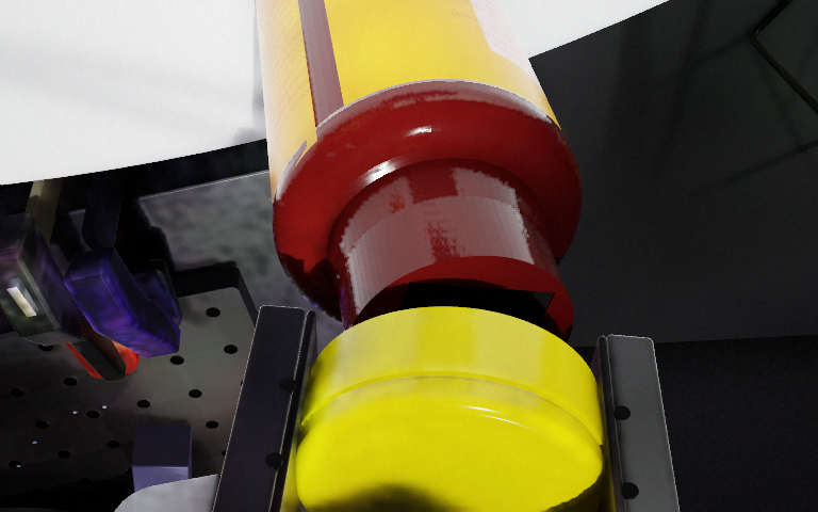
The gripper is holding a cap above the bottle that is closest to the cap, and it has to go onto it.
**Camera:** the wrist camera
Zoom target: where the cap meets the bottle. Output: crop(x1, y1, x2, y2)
crop(170, 42, 640, 512)
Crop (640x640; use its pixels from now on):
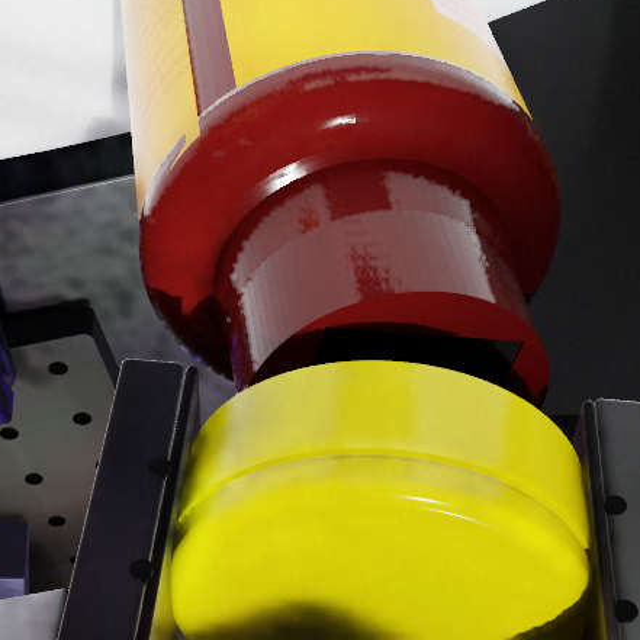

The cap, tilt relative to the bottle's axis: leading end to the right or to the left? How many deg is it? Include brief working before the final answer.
Leading end at [383, 491]
10 mm back along its center line: [378, 578]
If it were straight, that would be at [403, 575]
The difference has a component of 24.5 px to the left
At about 10.51 px/mm, that's 24.5 / 10.51 = 2.3 mm
Its tail end leans asin(2.3 / 10) = 13° that way, so its leading end points to the right
Answer: right, 13 deg

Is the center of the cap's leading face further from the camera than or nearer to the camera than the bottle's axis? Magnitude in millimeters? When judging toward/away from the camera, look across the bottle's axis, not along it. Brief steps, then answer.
Leading end at [383, 491], bottle at [396, 405]
Gap along the axis ≈ 8.0 mm
Pushed straight on, it lands at [369, 431]
Its miss has a component of 17.8 px further from the camera
Scale that way ≈ 6.11 px/mm
Offset = 17.8 / 6.11 = 2.9 mm
Answer: further, 2.9 mm

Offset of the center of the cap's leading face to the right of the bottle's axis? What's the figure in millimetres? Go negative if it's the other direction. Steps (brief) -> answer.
Leading end at [383, 491], bottle at [396, 405]
Gap along the axis ≈ 8.0 mm
Pushed straight on, it lands at [369, 431]
Its miss has a component of 32.7 px to the left
Scale that way ≈ 9.58 px/mm
Offset = 32.7 / 9.58 = 3.4 mm
Answer: -3.4

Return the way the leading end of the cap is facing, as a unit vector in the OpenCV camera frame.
[0.08, -0.71, 0.70]

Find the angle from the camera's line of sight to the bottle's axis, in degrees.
50 deg
